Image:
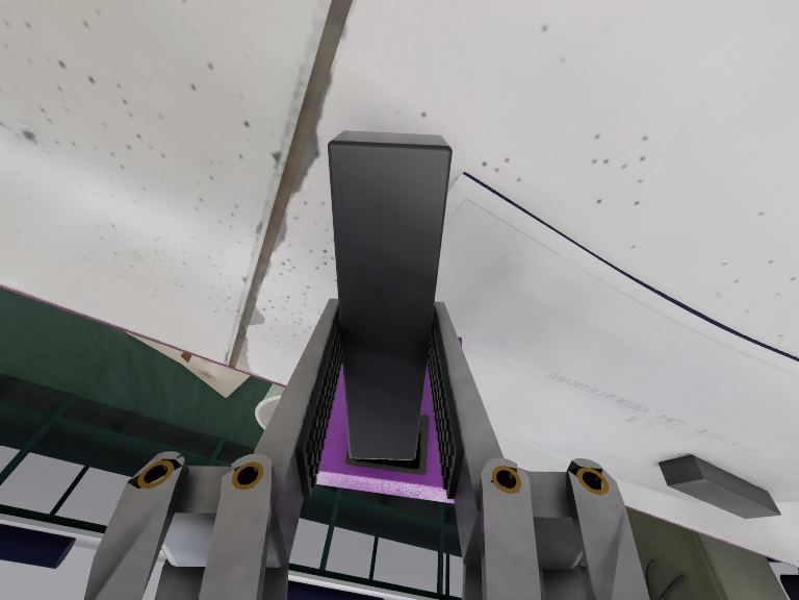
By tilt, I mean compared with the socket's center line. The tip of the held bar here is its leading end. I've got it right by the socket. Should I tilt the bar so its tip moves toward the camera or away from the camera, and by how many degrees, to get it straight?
Tip away from the camera, 12.5°

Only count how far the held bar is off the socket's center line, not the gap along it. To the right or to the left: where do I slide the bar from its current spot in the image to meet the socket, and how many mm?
To the right, 3 mm

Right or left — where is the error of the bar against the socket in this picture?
Left

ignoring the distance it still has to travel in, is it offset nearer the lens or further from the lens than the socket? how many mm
nearer the lens, 7 mm

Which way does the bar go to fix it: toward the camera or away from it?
Away from the camera, 7 mm.

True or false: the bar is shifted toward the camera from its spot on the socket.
True

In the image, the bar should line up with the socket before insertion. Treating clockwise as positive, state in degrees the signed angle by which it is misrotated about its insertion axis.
-5.9°

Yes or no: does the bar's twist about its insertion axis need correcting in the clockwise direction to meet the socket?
Yes

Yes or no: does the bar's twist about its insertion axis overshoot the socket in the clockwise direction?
No
